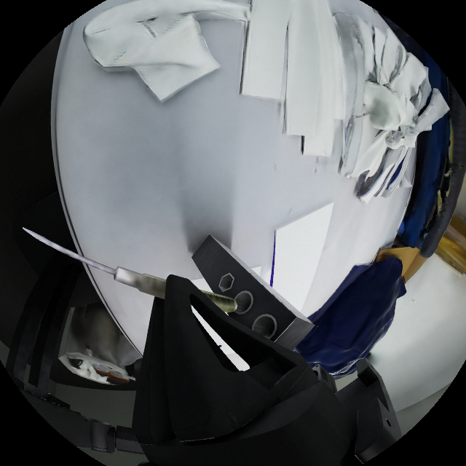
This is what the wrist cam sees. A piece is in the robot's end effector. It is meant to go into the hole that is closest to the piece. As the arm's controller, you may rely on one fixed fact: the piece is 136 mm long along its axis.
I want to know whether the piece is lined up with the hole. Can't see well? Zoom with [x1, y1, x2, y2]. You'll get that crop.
[170, 260, 270, 360]
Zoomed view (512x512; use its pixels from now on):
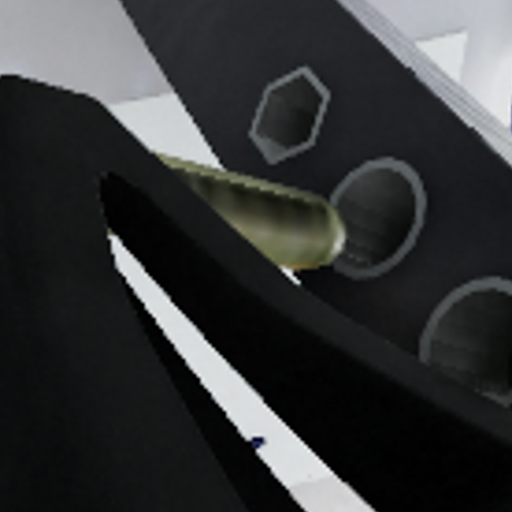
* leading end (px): x=327, y=235
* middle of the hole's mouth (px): x=371, y=217
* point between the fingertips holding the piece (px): x=13, y=125
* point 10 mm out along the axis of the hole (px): x=327, y=197
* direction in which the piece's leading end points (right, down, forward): [0.63, 0.41, 0.66]
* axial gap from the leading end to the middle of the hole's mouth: 1.1 mm
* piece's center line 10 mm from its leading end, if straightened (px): x=281, y=216
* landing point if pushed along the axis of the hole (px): x=331, y=237
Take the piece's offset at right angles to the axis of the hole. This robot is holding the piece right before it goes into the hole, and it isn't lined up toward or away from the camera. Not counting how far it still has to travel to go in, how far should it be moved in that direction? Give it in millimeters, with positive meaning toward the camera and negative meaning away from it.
+5.5 mm
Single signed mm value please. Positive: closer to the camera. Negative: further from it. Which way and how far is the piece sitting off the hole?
-5.5
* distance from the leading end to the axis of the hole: 7.4 mm
